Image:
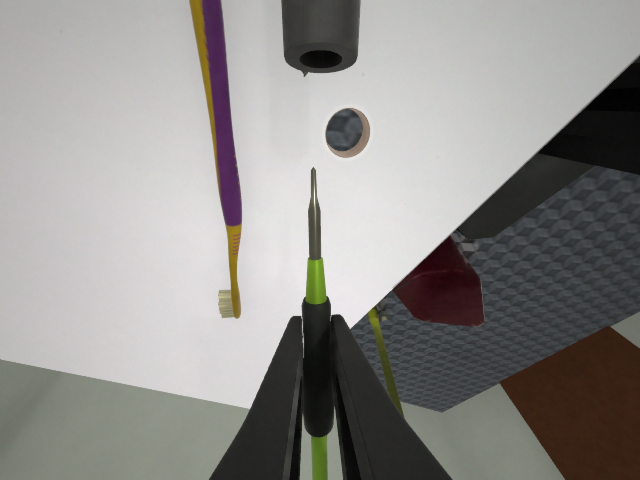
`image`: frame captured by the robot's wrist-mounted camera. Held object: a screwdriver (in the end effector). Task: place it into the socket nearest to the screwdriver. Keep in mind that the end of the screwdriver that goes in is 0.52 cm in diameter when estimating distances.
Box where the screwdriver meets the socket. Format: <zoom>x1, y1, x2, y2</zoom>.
<zoom>110, 0, 460, 350</zoom>
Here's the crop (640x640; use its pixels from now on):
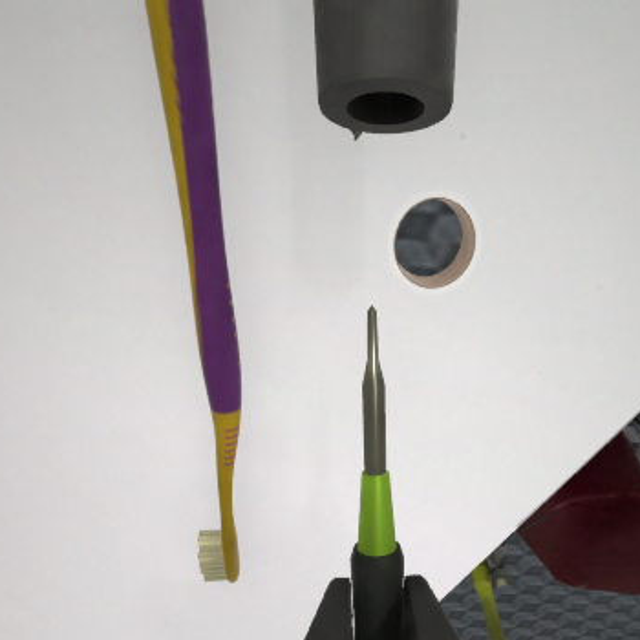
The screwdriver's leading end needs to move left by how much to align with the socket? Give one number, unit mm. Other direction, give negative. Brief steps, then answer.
Leading end at (371, 304), socket at (385, 109)
Gap along the axis ≈ 25.2 mm
Pushed straight in, it lands at (370, 94)
Its miss has a component of 15.4 px left
Scale that way ≈ 7.55 px/mm
Offset = 15.4 / 7.55 = 2.0 mm
=> -2.0
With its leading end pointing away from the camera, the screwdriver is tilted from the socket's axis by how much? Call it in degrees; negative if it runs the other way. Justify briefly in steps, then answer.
Leading end at (371, 304)
50 mm back along its center line: (378, 605)
If it were straight, that would be at (374, 577)
The difference has a component of 31.2 px toward the camera
At about 3.86 px/mm, that's 31.2 / 3.86 = 8.1 mm
Its tail end leans asin(8.1 / 50) = 9° that way, so its leading end points away from the camera
=> +9
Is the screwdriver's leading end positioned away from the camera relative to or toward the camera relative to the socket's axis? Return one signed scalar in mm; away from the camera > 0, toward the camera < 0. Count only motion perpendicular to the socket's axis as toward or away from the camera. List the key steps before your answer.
Leading end at (371, 304), socket at (385, 109)
Gap along the axis ≈ 25.2 mm
Pushed straight in, it lands at (370, 94)
Its miss has a component of 15.3 px toward the camera
Scale that way ≈ 3.34 px/mm
Offset = 15.3 / 3.34 = 4.6 mm
=> -4.6
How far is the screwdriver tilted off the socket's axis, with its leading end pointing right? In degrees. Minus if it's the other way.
-1
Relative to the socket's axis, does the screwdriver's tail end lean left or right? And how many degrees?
1° right
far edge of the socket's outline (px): (384, 125)
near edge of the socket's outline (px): (386, 91)
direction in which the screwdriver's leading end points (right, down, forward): [-0.02, -0.98, -0.19]
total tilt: 9°
